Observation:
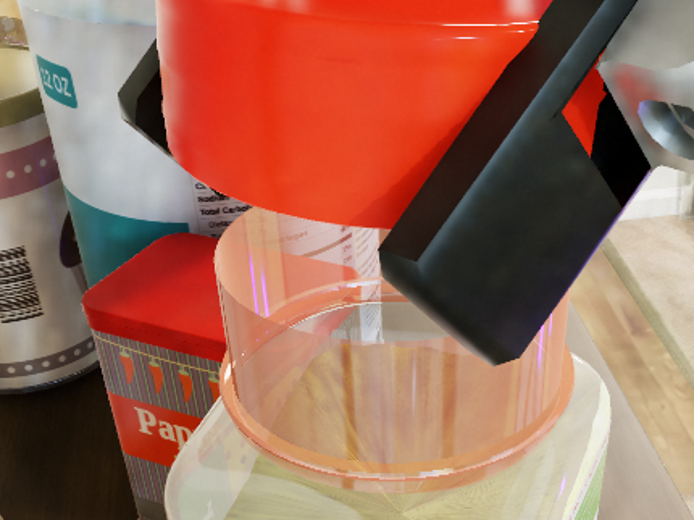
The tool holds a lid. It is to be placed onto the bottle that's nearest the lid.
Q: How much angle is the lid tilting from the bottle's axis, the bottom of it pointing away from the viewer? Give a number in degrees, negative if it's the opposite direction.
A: -1
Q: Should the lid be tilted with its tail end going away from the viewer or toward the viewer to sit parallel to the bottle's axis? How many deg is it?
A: 1 degree toward
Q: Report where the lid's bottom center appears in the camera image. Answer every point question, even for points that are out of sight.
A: (392, 137)
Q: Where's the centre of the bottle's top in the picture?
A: (397, 359)
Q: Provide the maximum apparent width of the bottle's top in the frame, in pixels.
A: 358
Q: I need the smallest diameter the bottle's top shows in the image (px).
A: 198
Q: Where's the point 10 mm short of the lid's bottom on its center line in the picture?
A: (395, 54)
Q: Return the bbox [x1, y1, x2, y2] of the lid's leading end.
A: [168, 70, 610, 231]
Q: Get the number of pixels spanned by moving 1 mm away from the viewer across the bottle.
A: 3.8
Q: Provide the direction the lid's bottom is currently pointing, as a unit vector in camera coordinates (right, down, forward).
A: [-0.06, 0.79, 0.61]
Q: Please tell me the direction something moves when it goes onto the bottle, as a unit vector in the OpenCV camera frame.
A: [0.00, 0.77, 0.64]
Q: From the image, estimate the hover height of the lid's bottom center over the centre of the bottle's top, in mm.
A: 33.3
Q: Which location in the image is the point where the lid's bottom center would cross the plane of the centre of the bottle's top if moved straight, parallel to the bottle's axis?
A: (397, 359)
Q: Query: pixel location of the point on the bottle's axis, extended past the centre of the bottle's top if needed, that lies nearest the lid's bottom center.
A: (391, 137)
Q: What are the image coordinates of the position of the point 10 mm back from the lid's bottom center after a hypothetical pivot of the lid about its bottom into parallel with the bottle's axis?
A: (390, 55)
